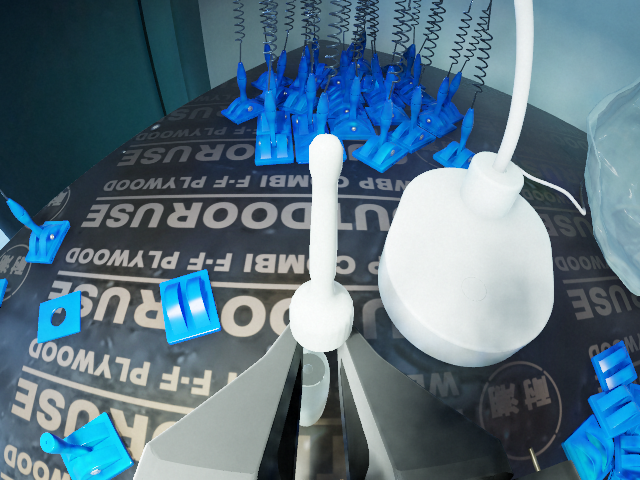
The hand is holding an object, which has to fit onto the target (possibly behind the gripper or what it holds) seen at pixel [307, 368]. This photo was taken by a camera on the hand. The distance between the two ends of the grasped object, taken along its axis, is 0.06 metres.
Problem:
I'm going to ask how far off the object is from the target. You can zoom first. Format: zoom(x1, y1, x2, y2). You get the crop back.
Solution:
zoom(270, 250, 420, 400)
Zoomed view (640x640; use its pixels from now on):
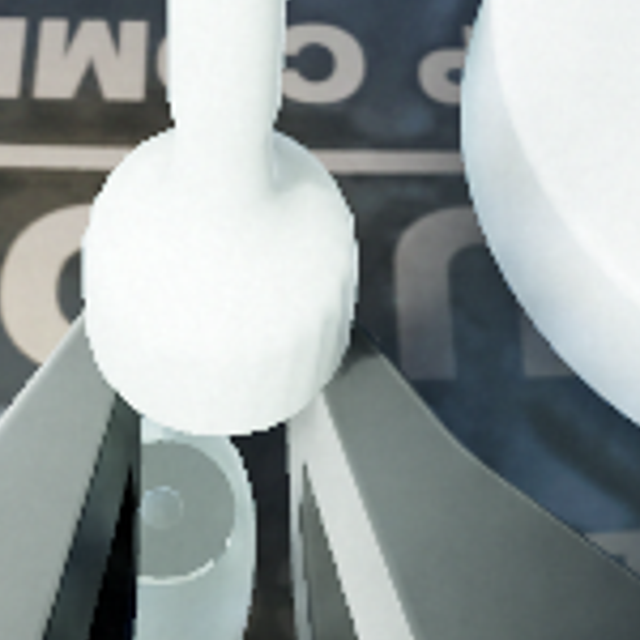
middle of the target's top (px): (161, 503)
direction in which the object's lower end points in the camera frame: [-0.01, 0.65, 0.76]
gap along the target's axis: 0.0351 m
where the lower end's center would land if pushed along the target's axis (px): (207, 470)
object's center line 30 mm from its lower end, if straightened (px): (235, 67)
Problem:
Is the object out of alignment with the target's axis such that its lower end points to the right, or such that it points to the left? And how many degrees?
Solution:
right, 1°
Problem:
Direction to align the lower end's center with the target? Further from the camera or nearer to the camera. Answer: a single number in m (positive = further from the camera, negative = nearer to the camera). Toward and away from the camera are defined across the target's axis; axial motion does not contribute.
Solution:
-0.0033
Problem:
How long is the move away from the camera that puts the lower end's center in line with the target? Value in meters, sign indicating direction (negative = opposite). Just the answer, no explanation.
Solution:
-0.0033
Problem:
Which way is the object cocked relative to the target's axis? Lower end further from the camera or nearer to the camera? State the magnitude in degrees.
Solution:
nearer, 2°
